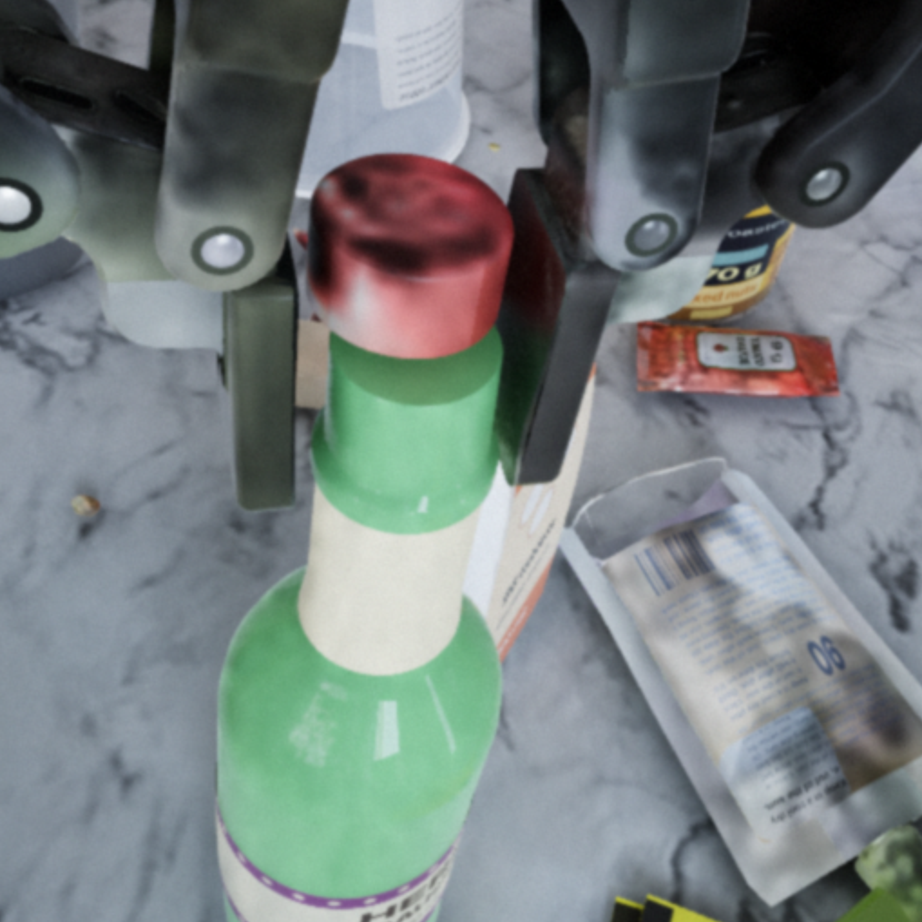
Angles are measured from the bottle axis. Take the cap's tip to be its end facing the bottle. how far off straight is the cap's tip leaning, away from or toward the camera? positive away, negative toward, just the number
-2°

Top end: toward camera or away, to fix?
toward

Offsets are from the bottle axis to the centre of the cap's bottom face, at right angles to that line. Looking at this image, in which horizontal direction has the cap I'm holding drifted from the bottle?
To the left.

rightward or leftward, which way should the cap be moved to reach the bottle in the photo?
rightward

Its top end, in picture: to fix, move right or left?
left

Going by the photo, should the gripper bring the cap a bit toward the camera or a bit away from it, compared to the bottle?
A bit toward the camera, 7.6 mm.

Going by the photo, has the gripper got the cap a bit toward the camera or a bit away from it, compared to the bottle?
A bit away from the camera, 7.6 mm.
